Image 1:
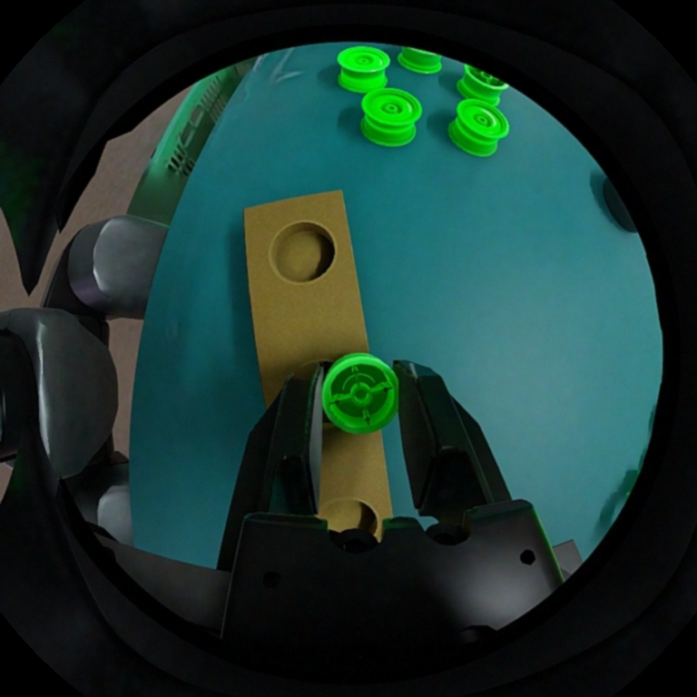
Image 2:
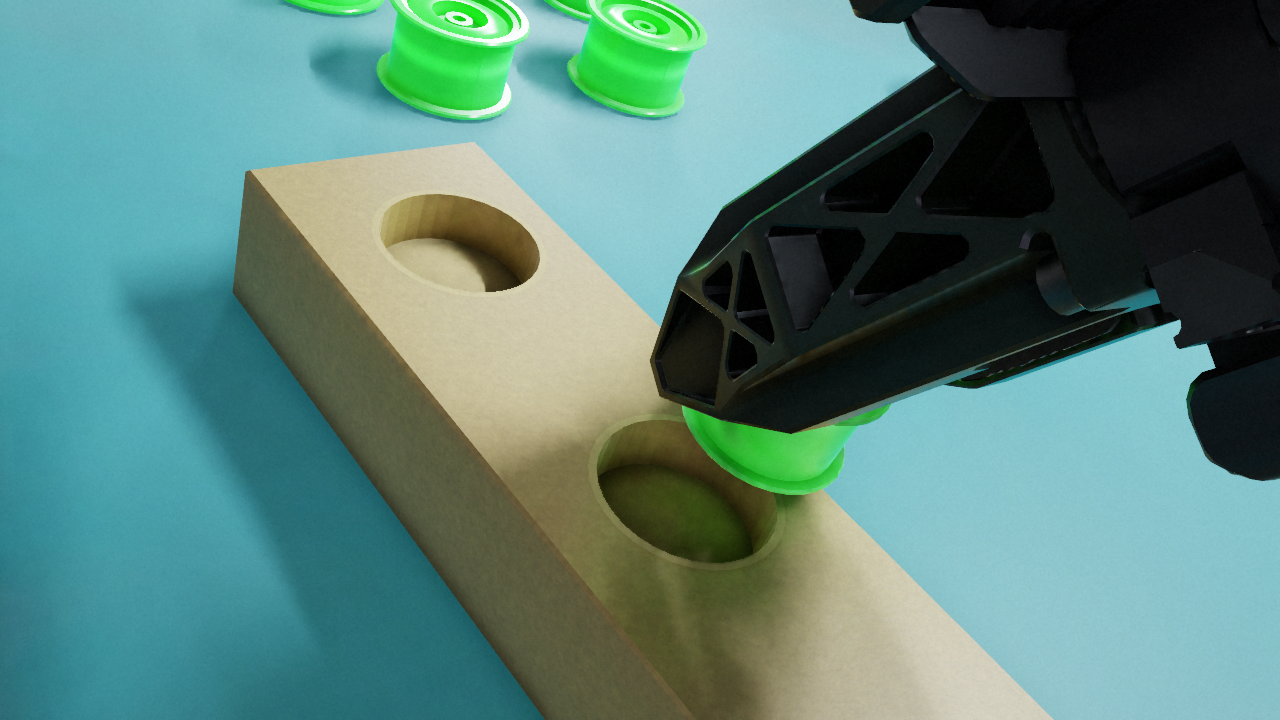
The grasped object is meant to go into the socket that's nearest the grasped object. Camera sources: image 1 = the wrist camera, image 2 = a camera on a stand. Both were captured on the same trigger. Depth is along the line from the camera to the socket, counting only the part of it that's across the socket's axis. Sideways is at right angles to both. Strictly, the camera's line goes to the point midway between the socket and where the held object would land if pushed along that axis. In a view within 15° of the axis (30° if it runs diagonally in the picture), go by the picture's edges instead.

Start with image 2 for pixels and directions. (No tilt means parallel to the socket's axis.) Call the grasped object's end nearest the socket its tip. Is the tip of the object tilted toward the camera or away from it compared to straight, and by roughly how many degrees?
Away from the camera, 2°
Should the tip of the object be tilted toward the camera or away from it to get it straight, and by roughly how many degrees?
Toward the camera, 2°
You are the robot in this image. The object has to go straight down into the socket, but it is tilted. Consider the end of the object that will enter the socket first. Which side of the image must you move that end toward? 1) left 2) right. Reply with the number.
2
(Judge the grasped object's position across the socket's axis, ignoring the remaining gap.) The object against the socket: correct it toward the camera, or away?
toward the camera
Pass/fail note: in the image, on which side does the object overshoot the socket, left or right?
Right
